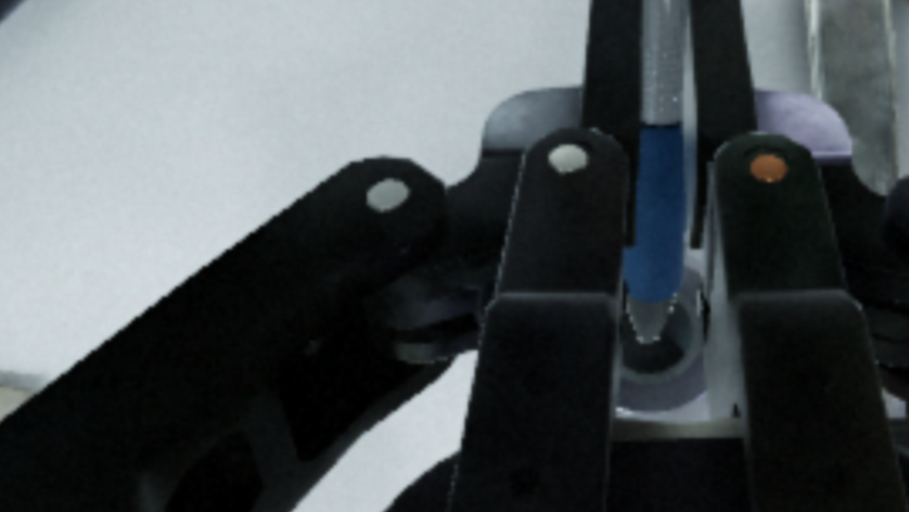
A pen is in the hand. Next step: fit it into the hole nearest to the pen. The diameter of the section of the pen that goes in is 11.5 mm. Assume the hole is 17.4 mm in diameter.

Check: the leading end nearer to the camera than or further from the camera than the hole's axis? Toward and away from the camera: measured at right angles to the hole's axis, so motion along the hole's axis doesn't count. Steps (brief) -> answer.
Leading end at [647, 334], hole at [649, 331]
Gap along the axis ≈ 15.6 mm
Pushed straight in, it lands at [646, 369]
Its miss has a component of 37.8 px nearer to the camera
Scale that way ≈ 4.85 px/mm
Offset = 37.8 / 4.85 = 7.8 mm
=> nearer
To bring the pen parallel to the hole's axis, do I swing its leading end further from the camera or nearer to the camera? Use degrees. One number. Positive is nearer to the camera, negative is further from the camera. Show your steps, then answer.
Leading end at [647, 334]
50 mm back along its center line: [659, 126]
If it were straight, that would be at [655, 187]
The difference has a component of 66.1 px further from the camera
At about 5.57 px/mm, that's 66.1 / 5.57 = 11.9 mm
Its rear end leans asin(11.9 / 50) = 14° that way, so its leading end points nearer to the camera
=> -14
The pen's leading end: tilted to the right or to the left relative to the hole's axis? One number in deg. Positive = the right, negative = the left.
0
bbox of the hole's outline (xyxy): [605, 291, 692, 373]
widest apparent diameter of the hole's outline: 88 px
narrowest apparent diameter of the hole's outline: 82 px
